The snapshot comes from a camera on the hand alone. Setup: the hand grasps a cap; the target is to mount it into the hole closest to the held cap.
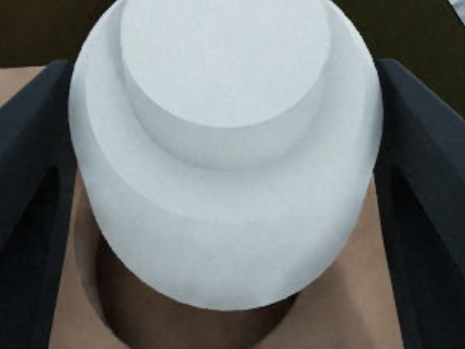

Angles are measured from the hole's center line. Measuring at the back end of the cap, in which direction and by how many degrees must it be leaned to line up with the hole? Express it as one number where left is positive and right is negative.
+3.2°
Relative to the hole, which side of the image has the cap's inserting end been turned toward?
Left
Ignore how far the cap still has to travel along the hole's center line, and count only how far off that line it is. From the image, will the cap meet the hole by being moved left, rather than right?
Yes
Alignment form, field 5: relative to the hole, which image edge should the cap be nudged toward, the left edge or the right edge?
Left edge
